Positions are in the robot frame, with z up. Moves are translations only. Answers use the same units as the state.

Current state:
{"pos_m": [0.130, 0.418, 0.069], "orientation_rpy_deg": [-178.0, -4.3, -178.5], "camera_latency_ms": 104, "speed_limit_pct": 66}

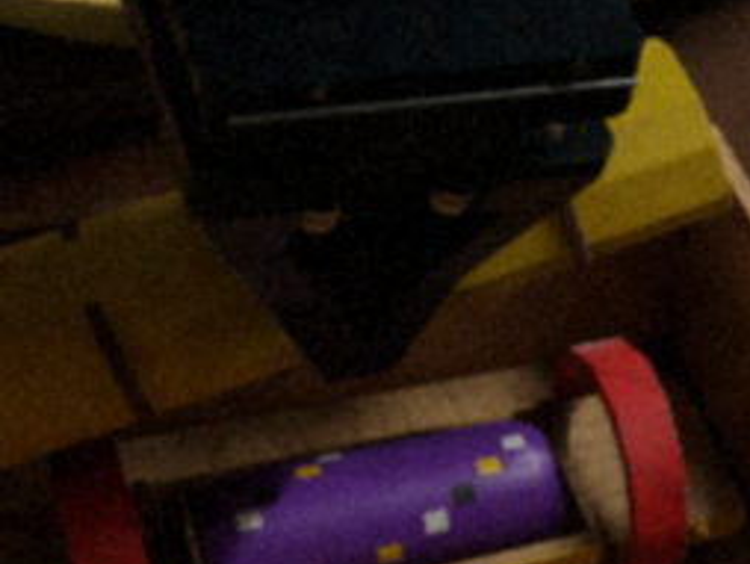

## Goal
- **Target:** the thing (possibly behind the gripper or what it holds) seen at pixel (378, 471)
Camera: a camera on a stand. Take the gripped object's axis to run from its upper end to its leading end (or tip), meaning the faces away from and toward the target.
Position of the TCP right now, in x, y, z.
[0.130, 0.418, 0.069]
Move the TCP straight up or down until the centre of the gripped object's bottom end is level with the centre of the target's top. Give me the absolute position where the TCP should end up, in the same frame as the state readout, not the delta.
[0.130, 0.418, 0.037]
